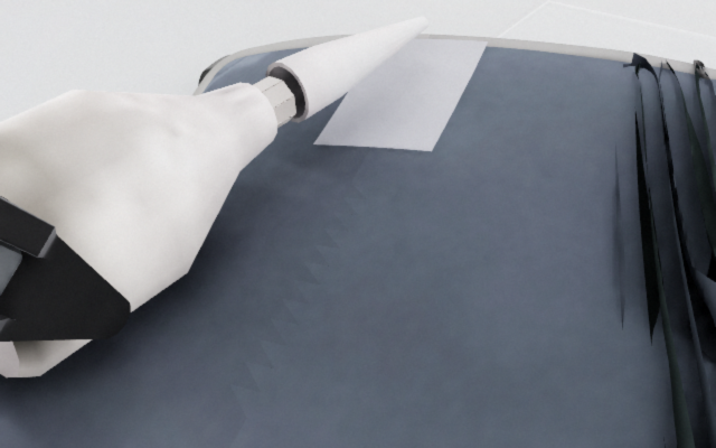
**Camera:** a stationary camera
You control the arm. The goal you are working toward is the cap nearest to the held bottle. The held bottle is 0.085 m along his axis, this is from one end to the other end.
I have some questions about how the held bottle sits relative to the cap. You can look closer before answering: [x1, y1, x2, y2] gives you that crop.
[80, 20, 340, 280]
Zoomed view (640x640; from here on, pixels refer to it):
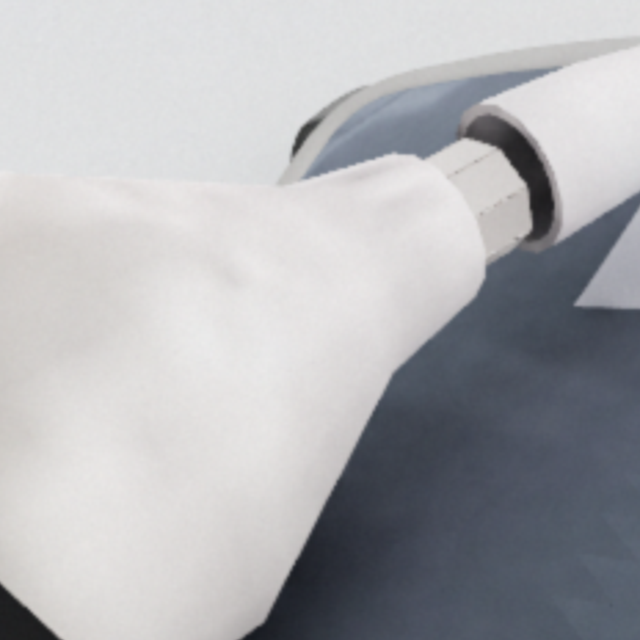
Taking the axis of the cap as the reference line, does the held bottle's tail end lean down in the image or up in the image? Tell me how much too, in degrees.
2.0 deg down
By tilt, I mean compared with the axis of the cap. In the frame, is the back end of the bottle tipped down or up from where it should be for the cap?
down
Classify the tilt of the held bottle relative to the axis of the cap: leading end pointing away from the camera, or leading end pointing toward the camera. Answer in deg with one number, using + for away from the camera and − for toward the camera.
6.0
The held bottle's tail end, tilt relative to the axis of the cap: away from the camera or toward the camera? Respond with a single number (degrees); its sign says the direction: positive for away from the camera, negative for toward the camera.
-6.0
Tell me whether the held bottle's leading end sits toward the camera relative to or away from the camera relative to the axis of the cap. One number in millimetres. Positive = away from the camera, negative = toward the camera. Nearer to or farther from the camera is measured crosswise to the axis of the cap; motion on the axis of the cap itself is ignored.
2
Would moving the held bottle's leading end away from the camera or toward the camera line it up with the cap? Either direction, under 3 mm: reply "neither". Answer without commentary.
neither
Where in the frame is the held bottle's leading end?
(488, 194)
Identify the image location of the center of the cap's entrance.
(508, 179)
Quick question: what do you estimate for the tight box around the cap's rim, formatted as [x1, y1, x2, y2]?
[463, 114, 554, 241]
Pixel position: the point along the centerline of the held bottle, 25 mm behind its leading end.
(300, 302)
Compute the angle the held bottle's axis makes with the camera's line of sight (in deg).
52.1
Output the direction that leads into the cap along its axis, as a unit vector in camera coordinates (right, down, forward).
[0.70, -0.47, 0.53]
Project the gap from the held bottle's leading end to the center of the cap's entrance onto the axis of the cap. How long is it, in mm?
1 mm
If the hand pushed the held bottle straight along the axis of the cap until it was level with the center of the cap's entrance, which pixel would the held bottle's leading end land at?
(499, 188)
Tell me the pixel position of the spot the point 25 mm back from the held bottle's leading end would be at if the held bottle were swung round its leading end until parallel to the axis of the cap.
(283, 300)
